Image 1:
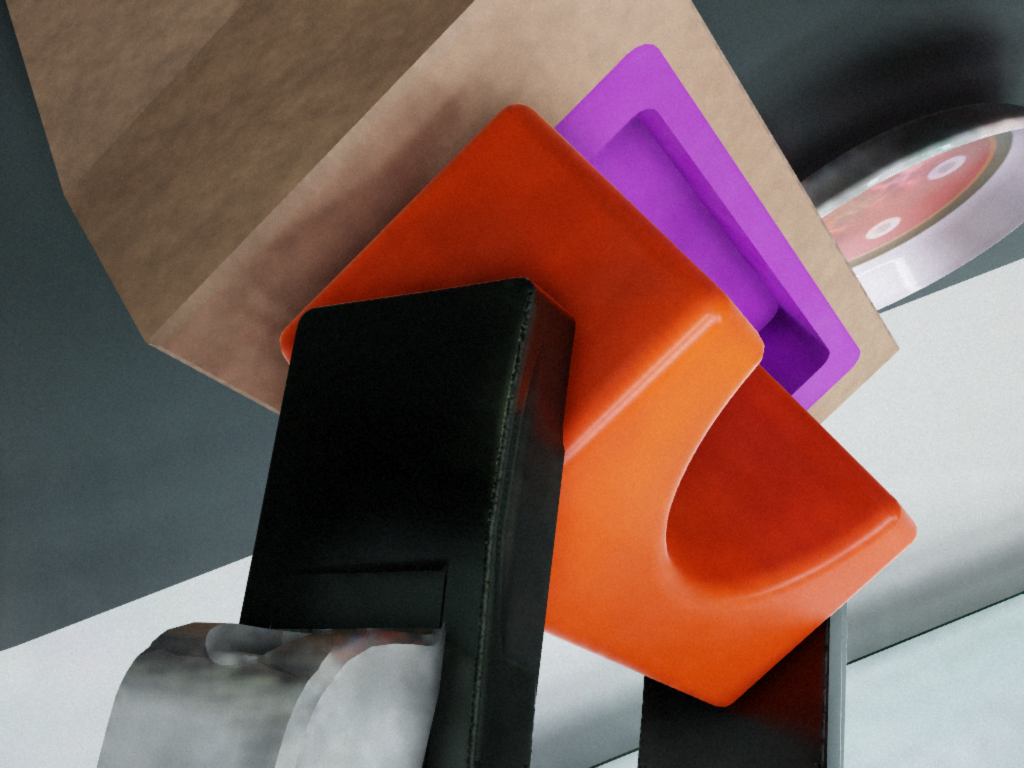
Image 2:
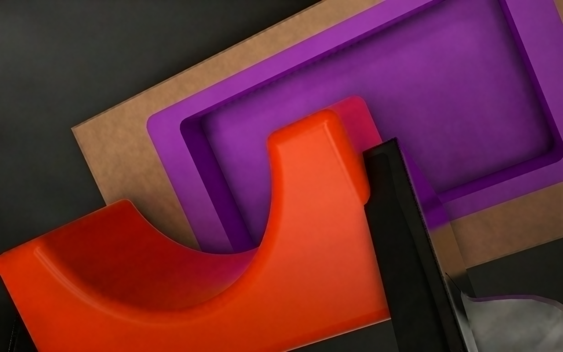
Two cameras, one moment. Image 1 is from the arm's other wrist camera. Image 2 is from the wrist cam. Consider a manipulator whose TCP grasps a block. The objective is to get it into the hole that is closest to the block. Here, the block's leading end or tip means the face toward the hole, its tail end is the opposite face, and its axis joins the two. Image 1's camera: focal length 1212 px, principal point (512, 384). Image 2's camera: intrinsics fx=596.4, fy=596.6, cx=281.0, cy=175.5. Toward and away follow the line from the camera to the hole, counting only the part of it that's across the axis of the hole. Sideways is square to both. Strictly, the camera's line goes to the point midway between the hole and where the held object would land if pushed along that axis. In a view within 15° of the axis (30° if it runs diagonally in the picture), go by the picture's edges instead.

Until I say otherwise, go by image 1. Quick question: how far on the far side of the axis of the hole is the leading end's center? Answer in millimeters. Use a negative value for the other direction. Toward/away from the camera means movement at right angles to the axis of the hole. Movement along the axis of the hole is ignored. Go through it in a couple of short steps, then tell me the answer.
Leading end at (554, 353), hole at (653, 351)
Gap along the axis ≈ 8.0 mm
Pushed straight in, it lands at (514, 309)
Its miss has a component of 125.1 px closer to the camera
Scale that way ≈ 5.14 px/mm
Offset = 125.1 / 5.14 = 24.3 mm
So: -24.3
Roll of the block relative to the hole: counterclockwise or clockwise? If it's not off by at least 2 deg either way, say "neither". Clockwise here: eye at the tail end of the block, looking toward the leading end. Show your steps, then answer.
Across its leading end, its midline runs from (453, 451) to (658, 253)
Matched to the hole, that would run from (453, 450) to (658, 254)
So it's rolled about 0°
So: neither
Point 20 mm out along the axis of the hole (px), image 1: (757, 458)
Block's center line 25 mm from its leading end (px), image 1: (697, 522)
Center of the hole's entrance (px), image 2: (356, 138)
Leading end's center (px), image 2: (247, 227)
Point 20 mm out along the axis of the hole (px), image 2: (338, 154)
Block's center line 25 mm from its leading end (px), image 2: (195, 273)
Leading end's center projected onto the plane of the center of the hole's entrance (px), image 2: (259, 217)
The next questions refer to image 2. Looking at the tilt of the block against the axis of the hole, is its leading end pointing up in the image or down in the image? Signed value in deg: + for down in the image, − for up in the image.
-1
